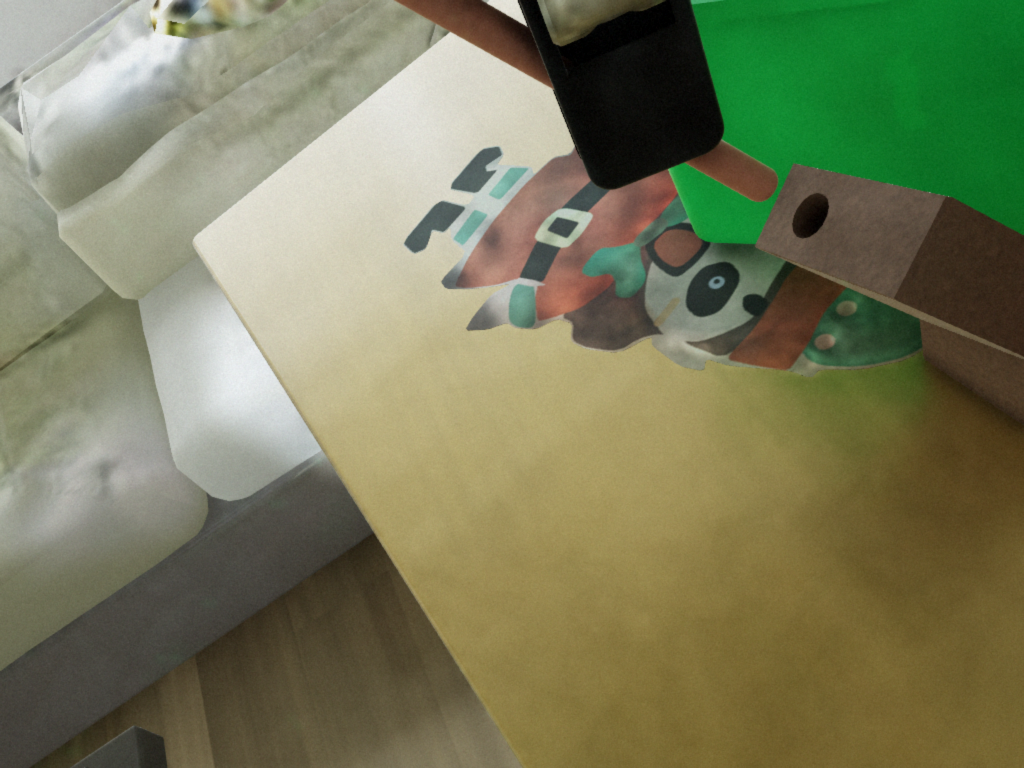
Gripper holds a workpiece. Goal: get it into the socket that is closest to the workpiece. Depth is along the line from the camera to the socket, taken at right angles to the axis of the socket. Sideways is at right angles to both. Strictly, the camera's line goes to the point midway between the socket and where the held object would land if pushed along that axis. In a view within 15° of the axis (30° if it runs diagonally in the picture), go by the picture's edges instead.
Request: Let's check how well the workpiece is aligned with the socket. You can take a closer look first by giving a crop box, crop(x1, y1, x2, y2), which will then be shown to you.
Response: crop(710, 140, 880, 310)
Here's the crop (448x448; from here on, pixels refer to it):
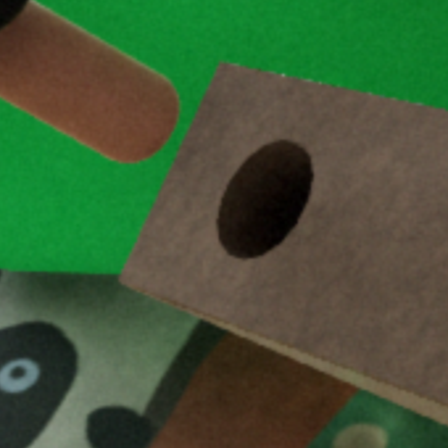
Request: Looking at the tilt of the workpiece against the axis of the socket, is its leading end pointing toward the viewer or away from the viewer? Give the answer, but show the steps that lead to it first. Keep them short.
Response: Leading end at (160, 131)
10 mm back along its center line: (37, 61)
If it were straight, that would be at (40, 74)
The difference has a component of 10.1 px away from the viewer
At about 8.67 px/mm, that's 10.1 / 8.67 = 1.2 mm
Its rear end leans asin(1.2 / 10) = 7° that way, so its leading end points toward the viewer
Answer: toward
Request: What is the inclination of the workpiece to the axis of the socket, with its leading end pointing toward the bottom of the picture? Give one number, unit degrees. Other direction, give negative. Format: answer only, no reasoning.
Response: 4
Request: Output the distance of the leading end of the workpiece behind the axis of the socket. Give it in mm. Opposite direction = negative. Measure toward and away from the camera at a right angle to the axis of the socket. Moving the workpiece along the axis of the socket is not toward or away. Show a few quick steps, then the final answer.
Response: Leading end at (160, 131), socket at (263, 199)
Gap along the axis ≈ 6.0 mm
Pushed straight in, it lands at (228, 163)
Its miss has a component of 48.7 px away from the viewer
Scale that way ≈ 9.76 px/mm
Offset = 48.7 / 9.76 = 5.0 mm
Answer: 5.0
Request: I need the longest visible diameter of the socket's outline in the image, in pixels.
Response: 130 px
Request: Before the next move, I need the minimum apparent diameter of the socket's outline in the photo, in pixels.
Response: 78 px
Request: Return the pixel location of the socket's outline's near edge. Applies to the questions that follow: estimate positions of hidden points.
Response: (300, 217)
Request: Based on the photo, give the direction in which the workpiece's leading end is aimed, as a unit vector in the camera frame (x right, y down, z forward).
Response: [0.87, 0.36, 0.34]
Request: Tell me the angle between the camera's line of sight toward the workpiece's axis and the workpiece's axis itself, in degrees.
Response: 61°
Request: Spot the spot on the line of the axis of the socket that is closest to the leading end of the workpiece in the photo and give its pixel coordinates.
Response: (194, 166)
